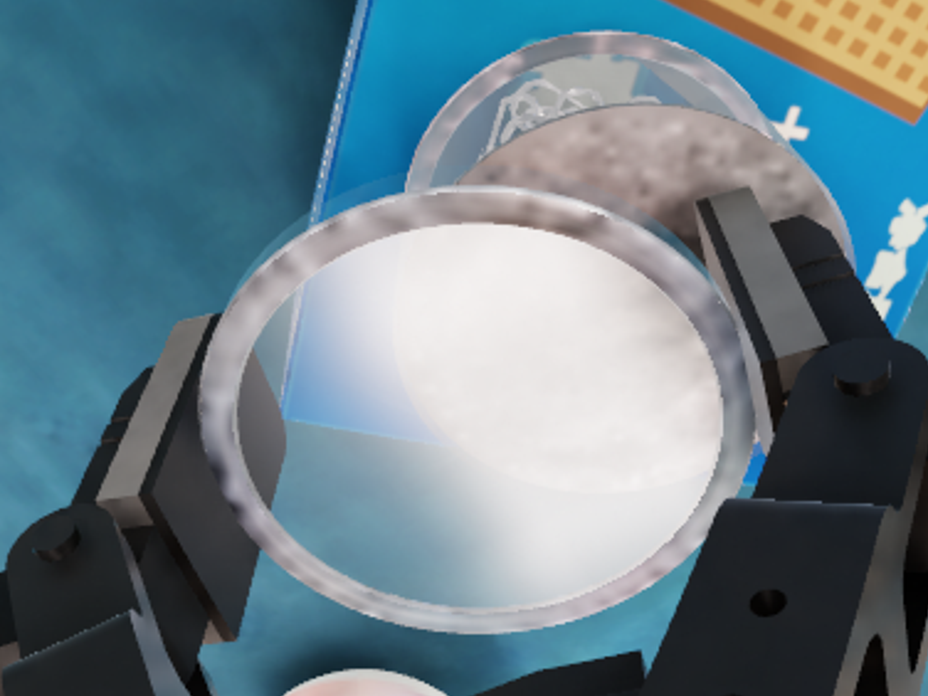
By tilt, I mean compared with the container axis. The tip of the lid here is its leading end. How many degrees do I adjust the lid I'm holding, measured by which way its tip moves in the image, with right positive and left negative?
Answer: -3°
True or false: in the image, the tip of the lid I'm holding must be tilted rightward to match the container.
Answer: False
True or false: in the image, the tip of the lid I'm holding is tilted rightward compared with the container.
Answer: True
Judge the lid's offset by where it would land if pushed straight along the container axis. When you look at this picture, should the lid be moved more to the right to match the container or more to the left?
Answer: right
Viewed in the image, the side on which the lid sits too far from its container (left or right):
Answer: Left
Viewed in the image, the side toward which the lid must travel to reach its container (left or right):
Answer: Right
